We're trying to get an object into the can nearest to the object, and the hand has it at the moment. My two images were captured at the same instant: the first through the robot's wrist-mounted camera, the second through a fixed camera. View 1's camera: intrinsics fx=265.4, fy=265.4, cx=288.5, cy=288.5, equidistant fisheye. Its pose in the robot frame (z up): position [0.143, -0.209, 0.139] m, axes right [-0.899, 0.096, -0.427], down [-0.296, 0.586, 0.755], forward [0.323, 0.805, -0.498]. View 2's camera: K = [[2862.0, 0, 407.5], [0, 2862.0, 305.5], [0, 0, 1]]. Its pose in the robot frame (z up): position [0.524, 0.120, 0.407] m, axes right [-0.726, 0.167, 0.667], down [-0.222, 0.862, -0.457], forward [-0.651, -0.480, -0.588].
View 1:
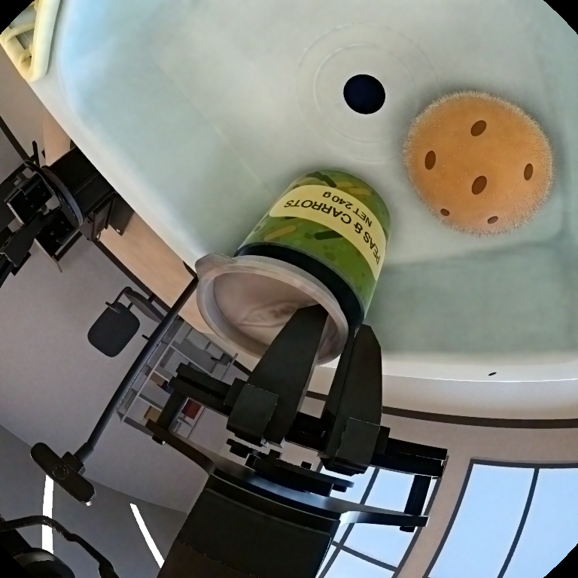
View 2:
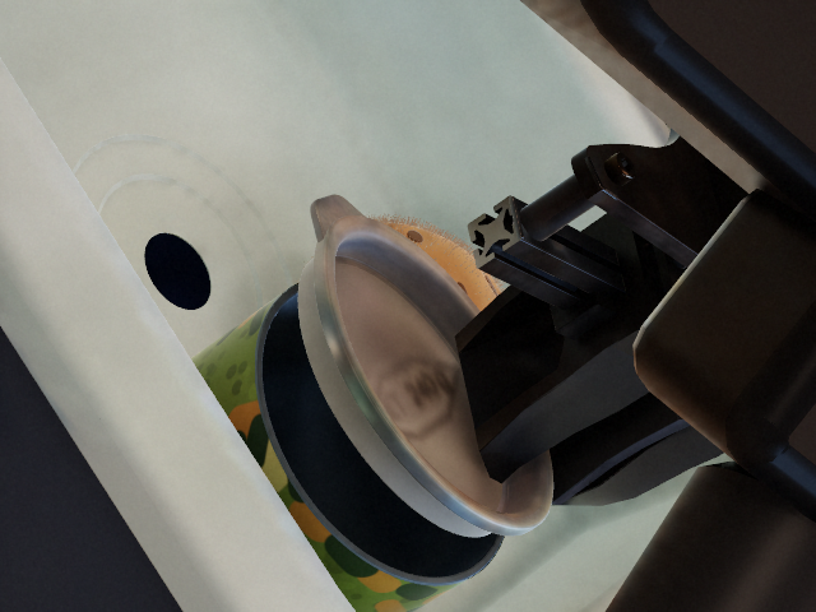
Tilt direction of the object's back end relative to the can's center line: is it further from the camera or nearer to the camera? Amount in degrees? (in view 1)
Nearer, 11°
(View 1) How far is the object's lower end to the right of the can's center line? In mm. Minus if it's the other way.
-4.9
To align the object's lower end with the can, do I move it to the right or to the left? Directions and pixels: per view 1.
Right
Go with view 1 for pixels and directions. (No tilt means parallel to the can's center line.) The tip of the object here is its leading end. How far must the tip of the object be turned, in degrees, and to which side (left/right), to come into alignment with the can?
7 degrees, right
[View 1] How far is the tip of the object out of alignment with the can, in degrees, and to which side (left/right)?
7 degrees, left
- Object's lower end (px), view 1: (273,309)
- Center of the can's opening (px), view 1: (294,296)
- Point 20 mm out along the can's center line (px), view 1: (273,335)
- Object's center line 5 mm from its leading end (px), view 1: (270,318)
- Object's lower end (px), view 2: (402,395)
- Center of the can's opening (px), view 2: (387,427)
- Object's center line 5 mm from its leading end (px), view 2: (423,381)
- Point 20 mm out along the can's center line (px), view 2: (461,379)
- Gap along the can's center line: 9.5 mm
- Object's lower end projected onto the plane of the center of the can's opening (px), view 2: (367,418)
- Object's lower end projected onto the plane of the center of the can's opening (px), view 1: (283,292)
